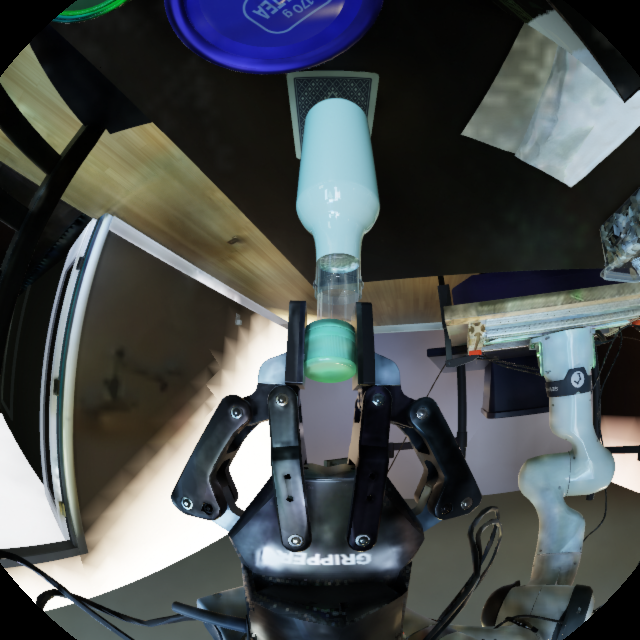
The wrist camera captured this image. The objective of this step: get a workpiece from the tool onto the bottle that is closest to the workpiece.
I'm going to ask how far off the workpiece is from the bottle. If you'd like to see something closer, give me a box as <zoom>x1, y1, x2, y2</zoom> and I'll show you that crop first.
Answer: <zoom>260, 270, 370, 380</zoom>
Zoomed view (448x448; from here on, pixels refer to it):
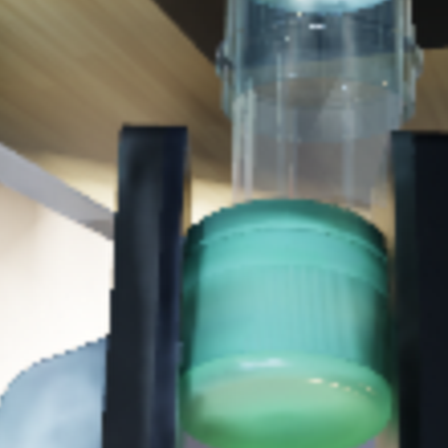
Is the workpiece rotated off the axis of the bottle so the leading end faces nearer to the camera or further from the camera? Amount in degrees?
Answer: 19.8° further
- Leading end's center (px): (284, 260)
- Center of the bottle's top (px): (318, 217)
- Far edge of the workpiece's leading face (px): (285, 315)
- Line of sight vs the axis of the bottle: 74.8°
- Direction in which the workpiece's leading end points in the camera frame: [0.03, -0.81, 0.58]
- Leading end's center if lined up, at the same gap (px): (318, 257)
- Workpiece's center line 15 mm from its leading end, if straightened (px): (282, 388)
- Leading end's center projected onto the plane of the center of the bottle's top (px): (285, 221)
